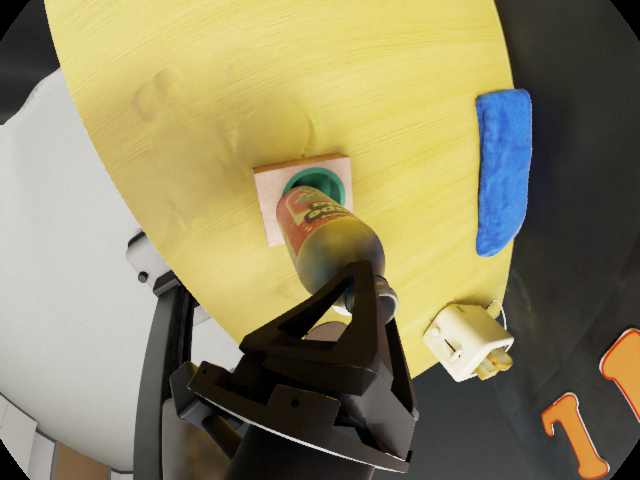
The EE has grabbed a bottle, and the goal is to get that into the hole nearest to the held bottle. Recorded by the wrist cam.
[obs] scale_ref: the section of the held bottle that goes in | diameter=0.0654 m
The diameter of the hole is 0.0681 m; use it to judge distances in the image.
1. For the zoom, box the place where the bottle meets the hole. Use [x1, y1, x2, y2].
[230, 150, 390, 310]
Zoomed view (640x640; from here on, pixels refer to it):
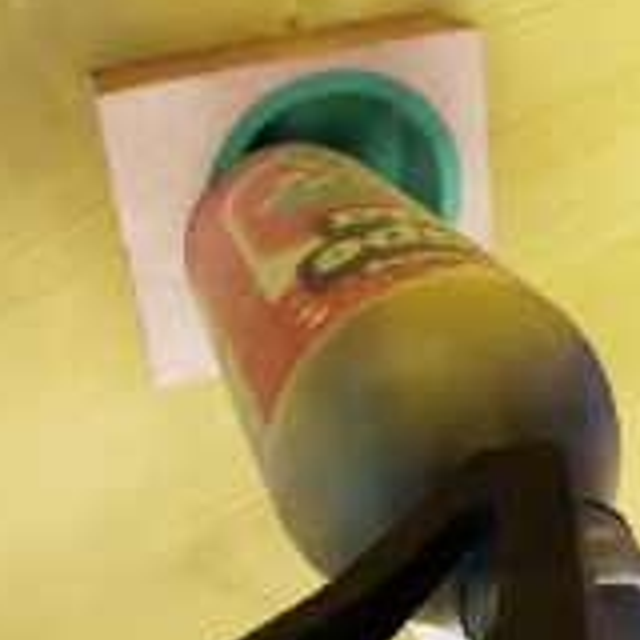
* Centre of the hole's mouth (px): [338, 201]
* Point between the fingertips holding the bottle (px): [561, 522]

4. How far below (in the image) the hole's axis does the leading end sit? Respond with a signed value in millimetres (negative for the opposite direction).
11.5

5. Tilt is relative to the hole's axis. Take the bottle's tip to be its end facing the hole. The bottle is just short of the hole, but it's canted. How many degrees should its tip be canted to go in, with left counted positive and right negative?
+3°

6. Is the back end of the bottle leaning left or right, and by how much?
Left, 3°

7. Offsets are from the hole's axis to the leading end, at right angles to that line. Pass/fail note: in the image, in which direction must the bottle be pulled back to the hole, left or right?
Right

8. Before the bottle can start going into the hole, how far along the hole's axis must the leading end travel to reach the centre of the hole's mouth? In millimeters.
Unclear from this far: roughly 2 to 34 mm. A closer look would settle it.
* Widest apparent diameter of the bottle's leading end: 218 px
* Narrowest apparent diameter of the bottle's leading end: 203 px
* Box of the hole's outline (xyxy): [228, 92, 442, 304]
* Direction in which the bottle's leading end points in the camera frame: [-0.27, -0.37, 0.89]
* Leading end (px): [292, 249]

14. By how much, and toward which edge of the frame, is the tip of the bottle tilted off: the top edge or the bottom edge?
5° toward the bottom edge

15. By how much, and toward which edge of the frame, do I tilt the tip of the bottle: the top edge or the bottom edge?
5° toward the top edge
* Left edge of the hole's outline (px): [227, 214]
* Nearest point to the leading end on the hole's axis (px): [343, 207]
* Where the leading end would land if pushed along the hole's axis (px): [287, 243]
